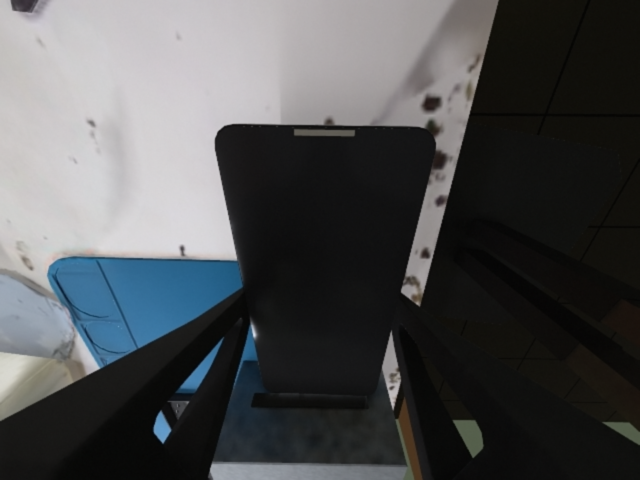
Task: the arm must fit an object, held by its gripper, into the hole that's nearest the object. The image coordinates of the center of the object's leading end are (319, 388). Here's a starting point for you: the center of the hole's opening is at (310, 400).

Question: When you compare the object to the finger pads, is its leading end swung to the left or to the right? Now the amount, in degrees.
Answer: 0°
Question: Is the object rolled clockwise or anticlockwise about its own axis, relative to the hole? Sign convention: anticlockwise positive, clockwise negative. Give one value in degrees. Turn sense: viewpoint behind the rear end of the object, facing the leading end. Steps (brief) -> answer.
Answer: Across its leading end, its midline runs from (269, 386) to (369, 390)
Matched to the hole, that would run from (269, 387) to (369, 389)
So it's rolled about 1° clockwise
So: -1
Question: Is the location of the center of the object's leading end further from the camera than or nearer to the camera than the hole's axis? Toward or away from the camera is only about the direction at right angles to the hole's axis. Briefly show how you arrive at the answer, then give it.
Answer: Leading end at (319, 388), hole at (310, 400)
Gap along the axis ≈ 0.3 mm
Pushed straight in, it lands at (319, 388)
Its miss has a component of 12.2 px further from the camera
Scale that way ≈ 1.7 px/mm
Offset = 12.2 / 1.7 = 7.2 mm
So: Further
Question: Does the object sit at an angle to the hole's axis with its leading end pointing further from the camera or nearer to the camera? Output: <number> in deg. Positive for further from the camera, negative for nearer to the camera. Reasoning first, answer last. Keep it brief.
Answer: If it were straight, the object would be seen about 31° from end-on
It's seen about 27° from end-on
Its rear end leans 31 - 27 = 4° nearer to the camera, so its leading end points further from the camera
So: 4
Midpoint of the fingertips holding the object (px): (321, 297)
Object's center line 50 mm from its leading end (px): (320, 335)
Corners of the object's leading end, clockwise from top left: (271, 380), (368, 383), (370, 396), (268, 392)
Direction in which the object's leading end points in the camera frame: [-0.01, 0.87, 0.49]
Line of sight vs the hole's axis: 29°
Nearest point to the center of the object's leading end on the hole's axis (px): (310, 400)
